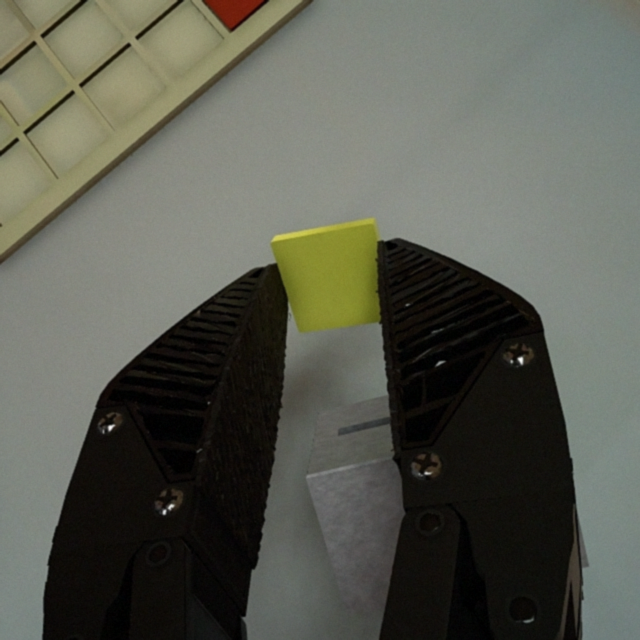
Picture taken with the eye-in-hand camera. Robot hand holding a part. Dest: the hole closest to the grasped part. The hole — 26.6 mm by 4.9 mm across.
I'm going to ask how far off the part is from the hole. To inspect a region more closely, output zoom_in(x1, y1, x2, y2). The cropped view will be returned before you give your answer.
zoom_in(250, 170, 560, 480)
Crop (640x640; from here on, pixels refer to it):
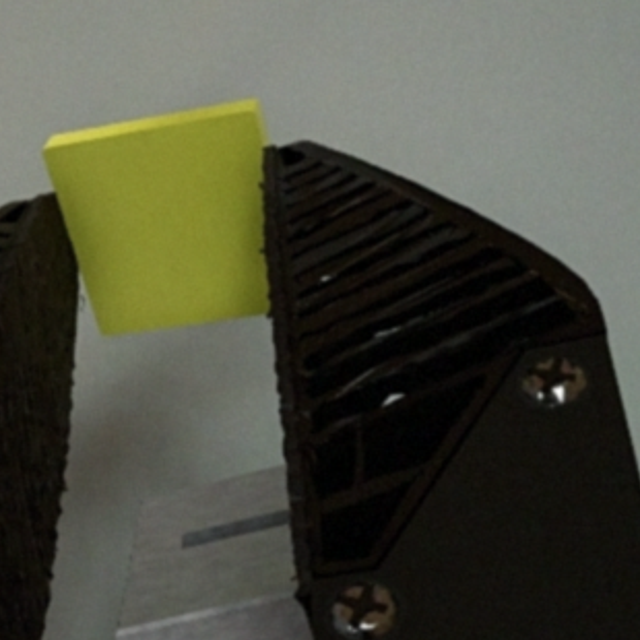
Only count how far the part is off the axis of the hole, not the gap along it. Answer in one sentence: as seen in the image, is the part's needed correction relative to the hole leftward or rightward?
Its needed correction is rightward.
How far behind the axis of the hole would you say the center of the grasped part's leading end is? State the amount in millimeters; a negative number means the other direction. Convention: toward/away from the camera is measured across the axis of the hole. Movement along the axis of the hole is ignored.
2.6
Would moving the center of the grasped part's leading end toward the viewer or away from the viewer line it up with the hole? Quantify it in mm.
Toward, 2.6 mm
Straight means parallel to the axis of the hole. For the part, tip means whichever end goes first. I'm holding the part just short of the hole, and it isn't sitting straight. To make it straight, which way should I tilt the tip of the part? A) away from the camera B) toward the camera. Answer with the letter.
B
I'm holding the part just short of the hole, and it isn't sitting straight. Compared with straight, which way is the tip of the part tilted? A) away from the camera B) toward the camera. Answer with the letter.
A
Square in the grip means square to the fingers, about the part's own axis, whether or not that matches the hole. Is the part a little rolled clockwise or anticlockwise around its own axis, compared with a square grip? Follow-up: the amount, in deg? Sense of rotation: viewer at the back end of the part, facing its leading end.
Clockwise, 5 degrees
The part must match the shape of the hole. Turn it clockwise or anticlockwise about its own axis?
Anticlockwise
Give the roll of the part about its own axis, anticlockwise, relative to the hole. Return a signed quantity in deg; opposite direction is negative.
-12
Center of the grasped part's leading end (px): [202, 315]
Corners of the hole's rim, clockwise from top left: [182, 534], [391, 484], [396, 498], [181, 549]
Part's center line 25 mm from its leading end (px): [148, 126]
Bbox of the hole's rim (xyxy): [181, 484, 396, 549]
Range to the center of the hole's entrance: 17.6 cm
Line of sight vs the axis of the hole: 69 degrees
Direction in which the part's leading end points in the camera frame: [0.26, 0.86, 0.44]
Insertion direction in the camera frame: [0.27, 0.94, 0.19]
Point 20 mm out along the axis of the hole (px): [245, 363]
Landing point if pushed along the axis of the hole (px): [258, 516]
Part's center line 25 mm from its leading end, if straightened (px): [147, 114]
